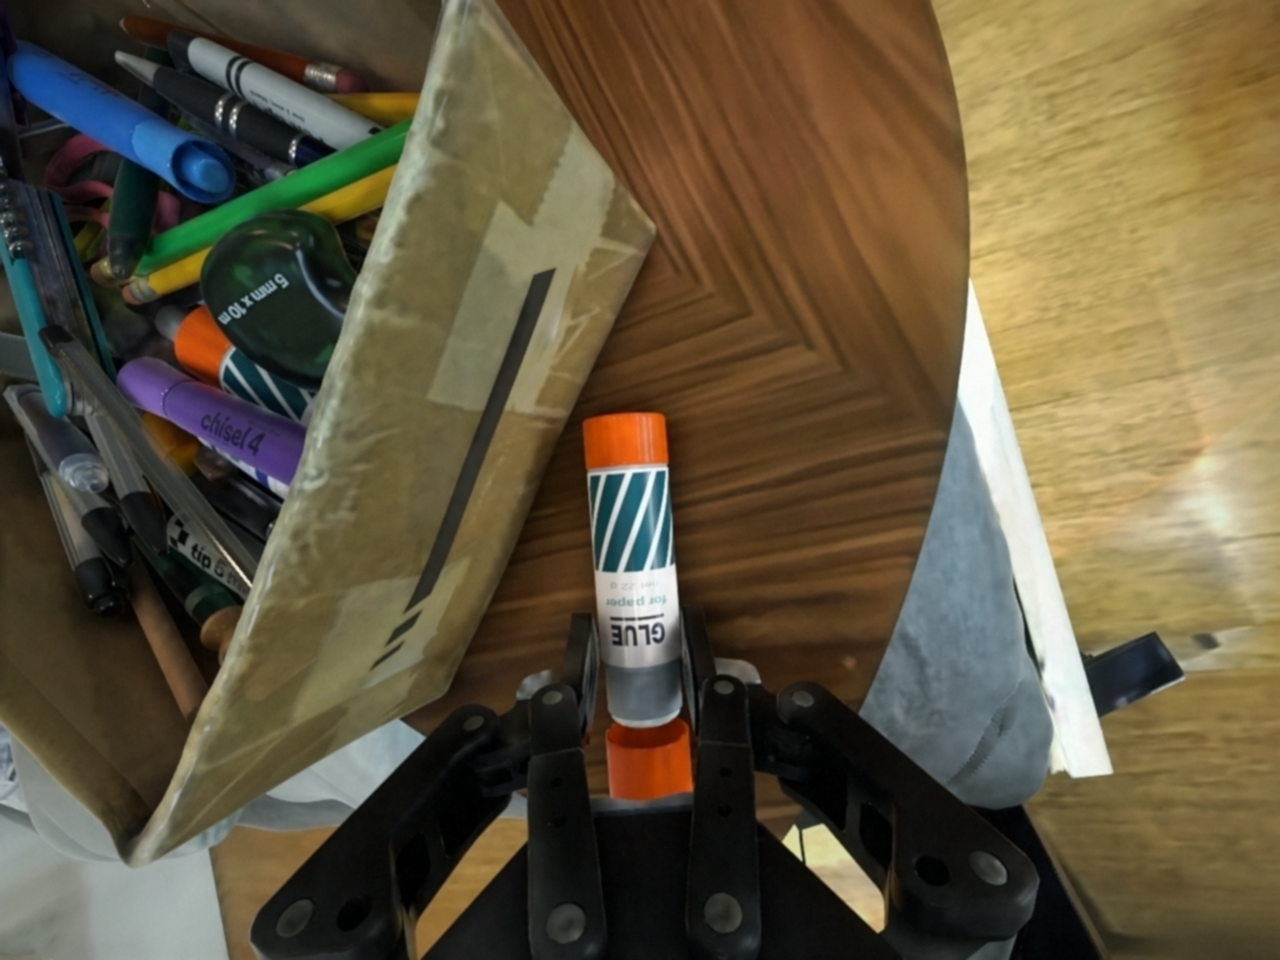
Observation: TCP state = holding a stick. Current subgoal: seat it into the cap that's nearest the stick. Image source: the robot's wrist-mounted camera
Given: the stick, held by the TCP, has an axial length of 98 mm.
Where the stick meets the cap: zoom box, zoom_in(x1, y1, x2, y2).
zoom_in(480, 400, 890, 810)
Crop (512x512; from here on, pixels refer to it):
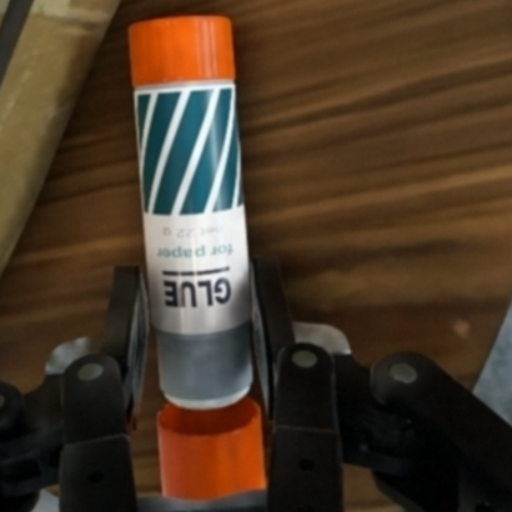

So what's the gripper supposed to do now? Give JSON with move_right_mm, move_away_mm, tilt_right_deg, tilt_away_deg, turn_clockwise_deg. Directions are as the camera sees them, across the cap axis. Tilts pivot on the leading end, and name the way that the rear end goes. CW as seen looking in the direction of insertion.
{"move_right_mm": -0.1, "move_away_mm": 0.0, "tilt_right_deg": 0, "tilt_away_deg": -1, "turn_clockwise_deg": 0}

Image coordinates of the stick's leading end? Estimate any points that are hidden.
(207,392)

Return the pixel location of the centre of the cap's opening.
(208,412)

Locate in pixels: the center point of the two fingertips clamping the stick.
(200,291)

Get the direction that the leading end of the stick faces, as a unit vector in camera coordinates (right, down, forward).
[0.08, 1.00, -0.01]

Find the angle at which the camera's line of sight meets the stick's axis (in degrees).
68°

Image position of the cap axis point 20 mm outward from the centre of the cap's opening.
(202,336)

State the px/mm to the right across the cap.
3.8

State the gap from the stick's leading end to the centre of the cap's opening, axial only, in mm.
5.1 mm

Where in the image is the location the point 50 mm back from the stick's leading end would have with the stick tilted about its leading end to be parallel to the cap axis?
(192,203)

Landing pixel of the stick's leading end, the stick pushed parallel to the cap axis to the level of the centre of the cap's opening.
(208,412)

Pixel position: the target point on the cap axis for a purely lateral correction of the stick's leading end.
(206,392)
